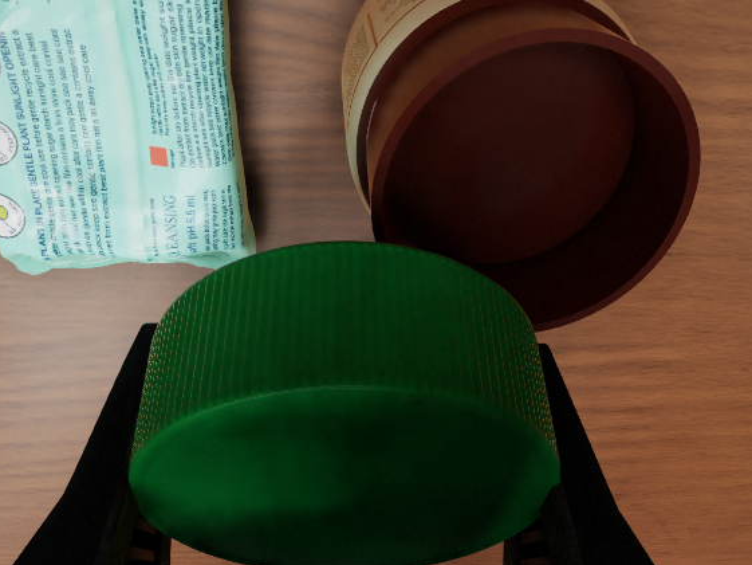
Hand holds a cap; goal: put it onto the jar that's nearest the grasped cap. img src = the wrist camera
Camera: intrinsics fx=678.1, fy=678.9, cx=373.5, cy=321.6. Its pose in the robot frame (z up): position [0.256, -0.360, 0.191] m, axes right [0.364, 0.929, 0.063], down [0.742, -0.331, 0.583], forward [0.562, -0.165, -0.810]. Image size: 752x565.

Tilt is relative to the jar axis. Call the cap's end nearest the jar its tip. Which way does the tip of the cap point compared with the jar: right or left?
Right
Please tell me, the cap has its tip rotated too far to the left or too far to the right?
Too far to the right.
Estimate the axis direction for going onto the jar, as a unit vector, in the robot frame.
[0.00, 0.00, -1.00]
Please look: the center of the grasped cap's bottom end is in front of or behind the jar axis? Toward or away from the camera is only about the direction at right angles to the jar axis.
behind
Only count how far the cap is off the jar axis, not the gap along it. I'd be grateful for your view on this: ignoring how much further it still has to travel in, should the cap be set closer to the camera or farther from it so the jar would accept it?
closer
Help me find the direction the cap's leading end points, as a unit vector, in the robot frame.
[-0.23, 0.13, -0.96]
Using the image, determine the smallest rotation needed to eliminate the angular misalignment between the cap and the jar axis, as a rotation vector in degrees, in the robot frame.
[-7, -14, 0]
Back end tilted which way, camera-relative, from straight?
Away from the camera.
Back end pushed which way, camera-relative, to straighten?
Toward the camera.
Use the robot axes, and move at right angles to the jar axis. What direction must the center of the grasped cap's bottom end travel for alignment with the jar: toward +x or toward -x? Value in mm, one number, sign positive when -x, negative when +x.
11.1
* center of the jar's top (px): (534, 202)
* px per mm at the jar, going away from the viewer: 5.0
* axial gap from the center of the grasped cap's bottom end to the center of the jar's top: 15.0 mm
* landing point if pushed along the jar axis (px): (344, 325)
